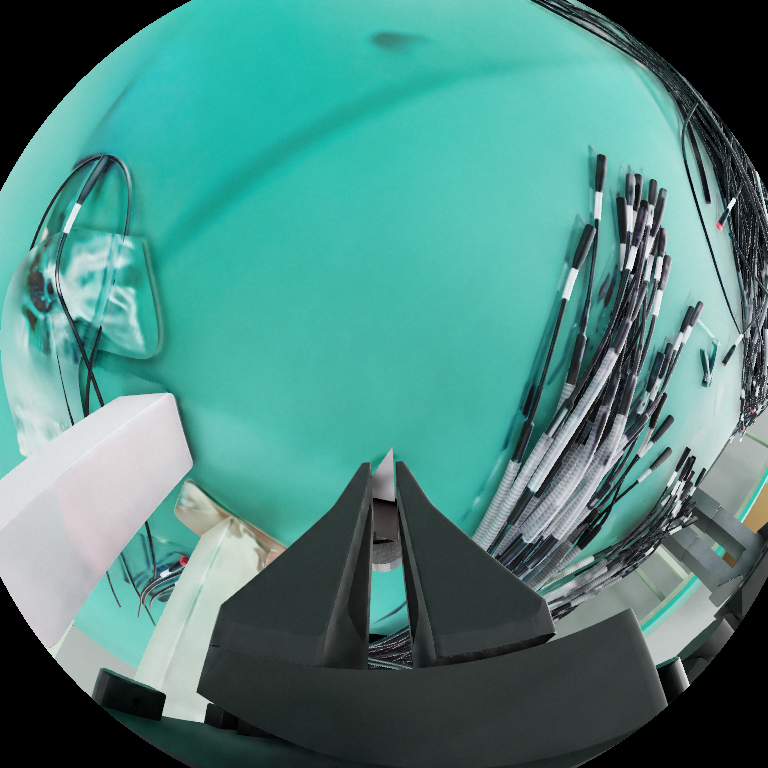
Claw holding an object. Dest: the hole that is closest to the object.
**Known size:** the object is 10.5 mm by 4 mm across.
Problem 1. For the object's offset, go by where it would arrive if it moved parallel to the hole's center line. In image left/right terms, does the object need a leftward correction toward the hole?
Yes

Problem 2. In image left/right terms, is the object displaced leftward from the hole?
No

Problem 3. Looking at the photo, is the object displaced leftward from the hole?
No

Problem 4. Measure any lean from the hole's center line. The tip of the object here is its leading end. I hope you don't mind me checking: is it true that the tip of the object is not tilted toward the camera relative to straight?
No

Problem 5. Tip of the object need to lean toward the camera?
No

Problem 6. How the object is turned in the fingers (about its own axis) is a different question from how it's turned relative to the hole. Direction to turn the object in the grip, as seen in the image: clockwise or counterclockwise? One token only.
counterclockwise

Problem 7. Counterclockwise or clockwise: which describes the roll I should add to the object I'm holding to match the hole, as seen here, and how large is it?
Counterclockwise, 23°.
